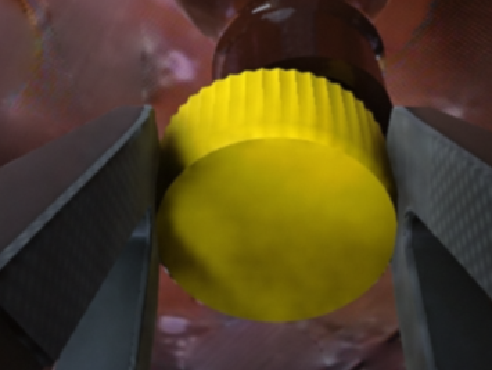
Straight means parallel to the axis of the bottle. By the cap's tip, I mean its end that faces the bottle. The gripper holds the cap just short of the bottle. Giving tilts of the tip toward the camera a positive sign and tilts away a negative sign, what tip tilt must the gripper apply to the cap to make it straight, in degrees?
+8.5°

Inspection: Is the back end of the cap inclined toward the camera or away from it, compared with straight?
The back end is inclined 8.5° toward the camera.

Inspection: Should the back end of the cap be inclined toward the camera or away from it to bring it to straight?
The back end should be inclined 8.5° away from the camera.

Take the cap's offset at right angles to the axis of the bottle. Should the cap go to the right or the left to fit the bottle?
It should go to the right.

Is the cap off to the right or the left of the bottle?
It's off to the left.
